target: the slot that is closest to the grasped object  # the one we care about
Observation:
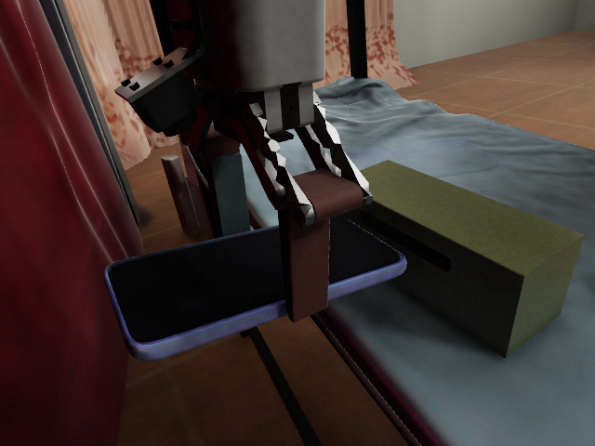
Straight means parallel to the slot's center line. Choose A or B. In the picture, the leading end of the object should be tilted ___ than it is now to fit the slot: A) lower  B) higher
B
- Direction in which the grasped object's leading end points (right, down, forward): [0.85, -0.19, 0.50]
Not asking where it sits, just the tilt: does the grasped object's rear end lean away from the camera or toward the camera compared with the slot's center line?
Toward
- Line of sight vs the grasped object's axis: 51°
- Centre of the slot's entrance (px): (400,238)
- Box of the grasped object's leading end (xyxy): [341, 214, 407, 267]
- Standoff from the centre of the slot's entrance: 9.8 mm
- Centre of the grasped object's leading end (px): (371,238)
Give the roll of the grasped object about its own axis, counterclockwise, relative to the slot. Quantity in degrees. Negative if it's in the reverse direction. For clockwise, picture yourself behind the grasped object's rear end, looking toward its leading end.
-1
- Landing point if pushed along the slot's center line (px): (382,233)
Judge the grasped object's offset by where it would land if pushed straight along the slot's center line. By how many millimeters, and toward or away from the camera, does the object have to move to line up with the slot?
15.3 mm toward the camera.
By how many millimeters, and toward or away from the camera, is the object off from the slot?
15.3 mm away from the camera.
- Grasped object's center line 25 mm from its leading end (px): (341,246)
